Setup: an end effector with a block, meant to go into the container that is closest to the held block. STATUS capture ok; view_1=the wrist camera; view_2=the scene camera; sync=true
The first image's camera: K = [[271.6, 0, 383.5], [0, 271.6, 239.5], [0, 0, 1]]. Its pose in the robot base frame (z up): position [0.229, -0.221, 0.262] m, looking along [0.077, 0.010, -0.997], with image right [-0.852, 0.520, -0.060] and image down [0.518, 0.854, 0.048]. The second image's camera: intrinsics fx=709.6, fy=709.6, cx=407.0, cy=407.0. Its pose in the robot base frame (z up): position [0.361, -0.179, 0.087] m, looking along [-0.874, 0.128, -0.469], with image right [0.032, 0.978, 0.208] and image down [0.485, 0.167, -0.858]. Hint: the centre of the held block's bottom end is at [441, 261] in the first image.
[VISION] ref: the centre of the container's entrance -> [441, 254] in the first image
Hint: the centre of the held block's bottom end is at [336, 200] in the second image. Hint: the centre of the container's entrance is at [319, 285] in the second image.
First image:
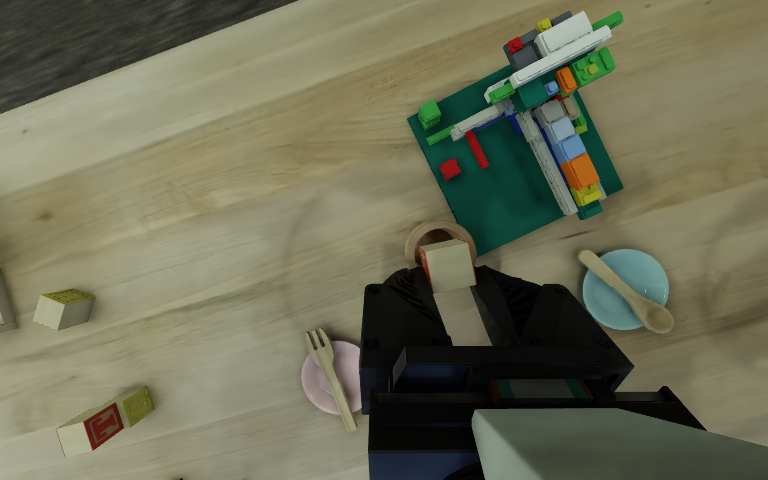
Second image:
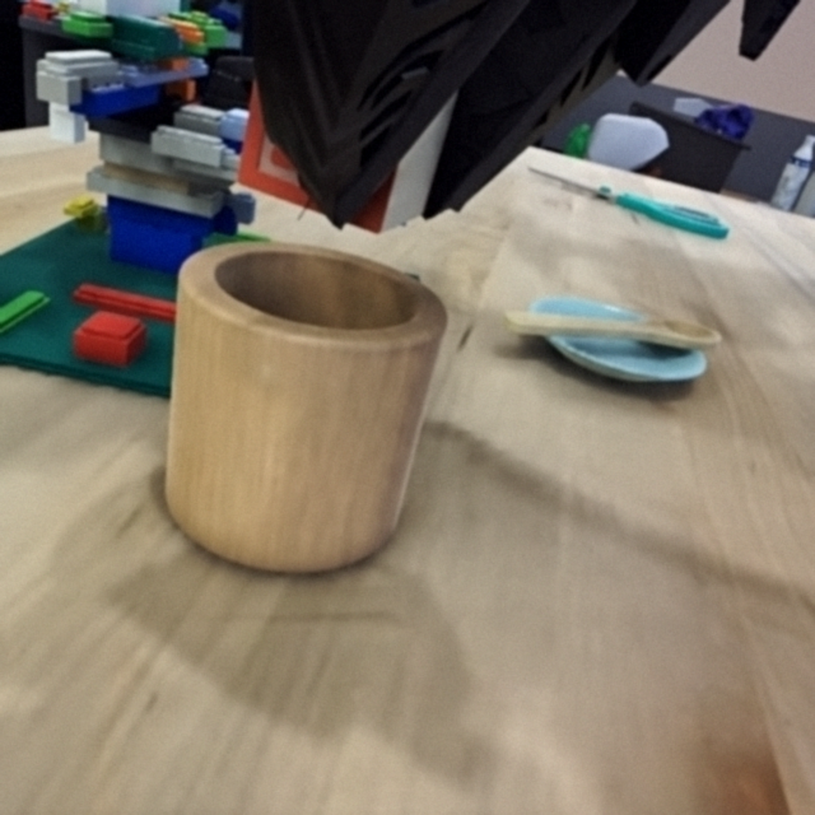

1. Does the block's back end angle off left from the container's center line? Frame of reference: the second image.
No
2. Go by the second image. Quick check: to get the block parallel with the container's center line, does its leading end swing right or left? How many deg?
Right, 4 deg
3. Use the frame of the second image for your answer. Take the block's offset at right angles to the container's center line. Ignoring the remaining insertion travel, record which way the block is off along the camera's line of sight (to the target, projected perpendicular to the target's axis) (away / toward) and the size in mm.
Toward, 3.8 mm
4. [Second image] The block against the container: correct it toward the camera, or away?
away
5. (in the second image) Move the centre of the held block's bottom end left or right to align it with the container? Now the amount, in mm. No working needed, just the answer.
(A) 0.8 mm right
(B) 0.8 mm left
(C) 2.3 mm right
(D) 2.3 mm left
B
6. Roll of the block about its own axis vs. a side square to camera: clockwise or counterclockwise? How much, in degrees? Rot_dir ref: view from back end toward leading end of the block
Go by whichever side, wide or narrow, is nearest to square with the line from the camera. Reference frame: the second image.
Clockwise, 19 deg
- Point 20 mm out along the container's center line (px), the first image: [445, 257]
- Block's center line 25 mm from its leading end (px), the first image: [449, 267]
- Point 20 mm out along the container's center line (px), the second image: [334, 193]
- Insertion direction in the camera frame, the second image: [-0.21, 0.86, 0.47]
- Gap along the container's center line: 19.6 mm
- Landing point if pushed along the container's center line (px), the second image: [322, 291]
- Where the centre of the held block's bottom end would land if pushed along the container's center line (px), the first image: [438, 258]
